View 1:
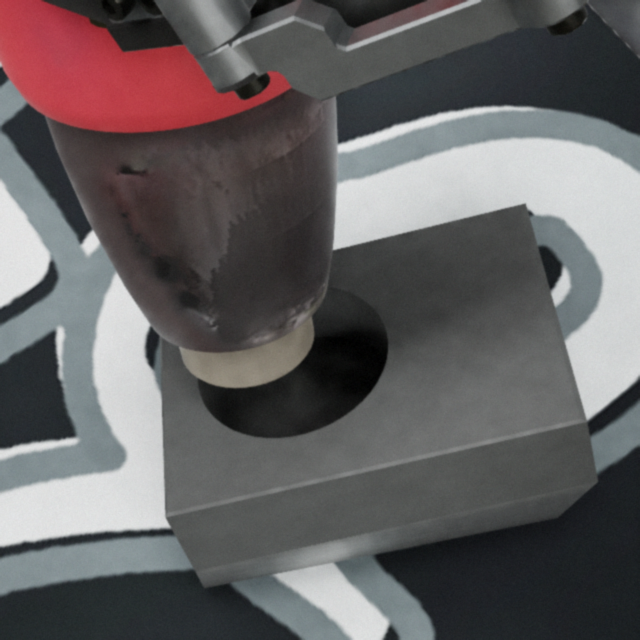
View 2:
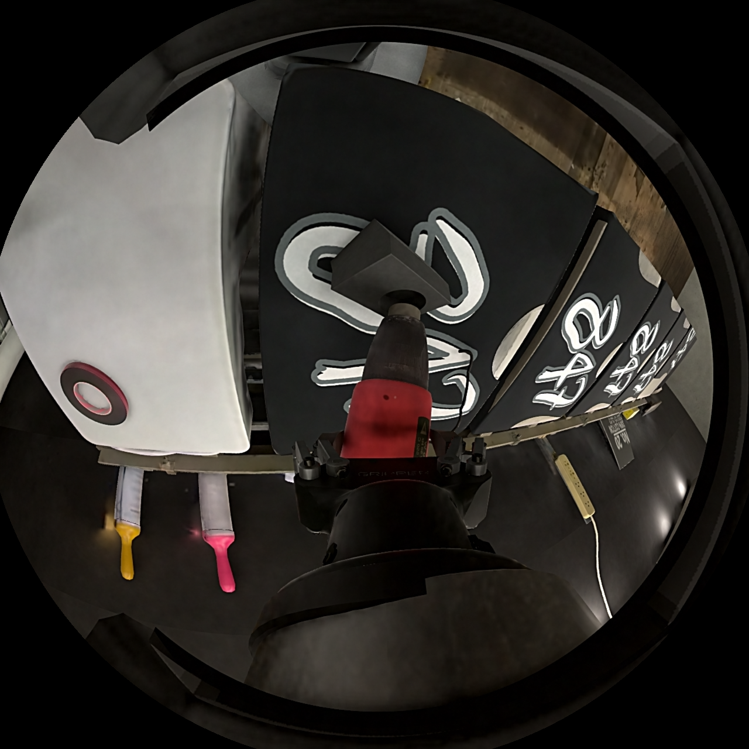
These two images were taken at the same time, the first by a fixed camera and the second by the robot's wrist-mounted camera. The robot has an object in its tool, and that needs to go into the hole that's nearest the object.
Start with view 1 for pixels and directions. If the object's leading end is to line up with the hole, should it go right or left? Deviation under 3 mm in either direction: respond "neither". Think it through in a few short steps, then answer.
Leading end at (248,344), hole at (291,358)
Gap along the axis ≈ 3.7 mm
Pushed straight in, it lands at (252,354)
Its miss has a component of 34.6 px left
Scale that way ≈ 4.21 px/mm
Offset = 34.6 / 4.21 = 8.2 mm
So: Right
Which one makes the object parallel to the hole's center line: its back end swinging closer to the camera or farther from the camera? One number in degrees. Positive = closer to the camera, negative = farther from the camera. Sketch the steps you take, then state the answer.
If it were straight, the object would be seen about 44° from end-on
It's seen about 50° from end-on
Its back end leans 50 - 44 = 6° farther from the camera, so its leading end points closer to the camera
So: 6
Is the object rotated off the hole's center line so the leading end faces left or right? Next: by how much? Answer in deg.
8° left
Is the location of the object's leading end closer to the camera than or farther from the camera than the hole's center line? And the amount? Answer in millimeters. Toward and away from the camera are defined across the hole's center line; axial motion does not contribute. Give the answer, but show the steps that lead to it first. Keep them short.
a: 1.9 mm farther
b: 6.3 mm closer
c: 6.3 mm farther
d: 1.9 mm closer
View 1: leading end at (248,344), hole at (291,358)
View 2: leading end at (404,311), hole at (402,302)
Let g be the gap along the axis, d the offset away from view 1's camera, and s the offset to the right in view 1
s ≈ -8.2 mm
In view 1 it looks 7.0 mm out along the axis: 0.68 g + 0.73 d + 0.01 s = 7.0
In view 2 it looks 1.8 mm across the axis (right is positive): -0.68 d - 0.74 s = 1.8
Solving: g = 3.7 mm, d = 6.3 mm
So: c
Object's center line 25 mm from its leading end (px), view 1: (229,261)
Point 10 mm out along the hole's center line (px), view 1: (281,331)
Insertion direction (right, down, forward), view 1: [0.24, 0.65, 0.72]
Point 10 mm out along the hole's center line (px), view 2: (403,311)
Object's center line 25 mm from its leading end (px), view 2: (401,333)
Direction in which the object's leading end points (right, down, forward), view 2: [0.16, -0.95, 0.27]
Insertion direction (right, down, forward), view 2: [-0.01, -0.96, 0.28]
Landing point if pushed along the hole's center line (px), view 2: (404,308)
